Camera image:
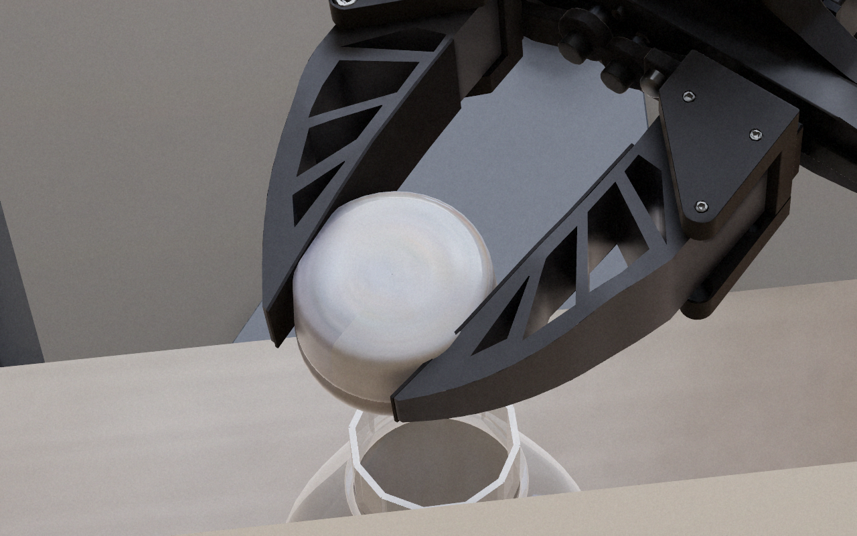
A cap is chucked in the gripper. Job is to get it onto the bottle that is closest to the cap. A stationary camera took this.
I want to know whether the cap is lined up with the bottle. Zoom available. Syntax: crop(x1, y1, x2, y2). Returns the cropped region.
crop(180, 66, 650, 536)
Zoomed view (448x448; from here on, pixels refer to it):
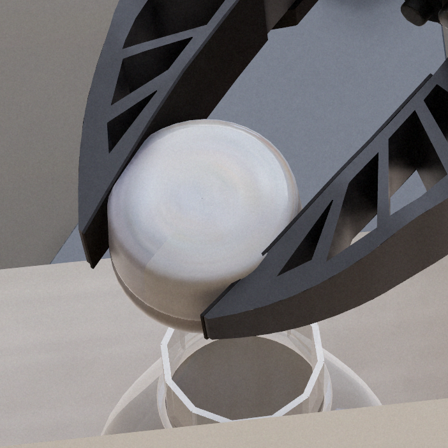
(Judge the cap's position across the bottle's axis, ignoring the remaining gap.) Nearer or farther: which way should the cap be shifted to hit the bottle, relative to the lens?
Nearer
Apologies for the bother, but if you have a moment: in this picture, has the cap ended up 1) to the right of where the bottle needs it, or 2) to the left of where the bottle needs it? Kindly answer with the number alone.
2
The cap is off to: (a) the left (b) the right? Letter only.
a
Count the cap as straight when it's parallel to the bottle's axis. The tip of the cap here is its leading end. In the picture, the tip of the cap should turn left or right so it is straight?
left
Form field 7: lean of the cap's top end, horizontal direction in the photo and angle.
Left, 2.4°
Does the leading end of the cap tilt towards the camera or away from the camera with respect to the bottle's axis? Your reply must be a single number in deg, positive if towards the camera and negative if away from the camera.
-3.0
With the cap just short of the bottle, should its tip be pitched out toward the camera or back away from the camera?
Out toward the camera
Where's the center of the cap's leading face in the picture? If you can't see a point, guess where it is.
[208, 246]
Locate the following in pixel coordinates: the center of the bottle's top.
[242, 352]
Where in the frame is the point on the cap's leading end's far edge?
[205, 160]
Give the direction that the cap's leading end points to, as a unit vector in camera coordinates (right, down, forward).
[0.06, 0.48, 0.87]
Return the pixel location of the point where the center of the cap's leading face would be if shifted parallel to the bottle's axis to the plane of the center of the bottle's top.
[212, 310]
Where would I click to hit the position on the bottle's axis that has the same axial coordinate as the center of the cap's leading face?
[240, 289]
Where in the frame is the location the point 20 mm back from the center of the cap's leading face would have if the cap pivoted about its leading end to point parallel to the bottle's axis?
[206, 195]
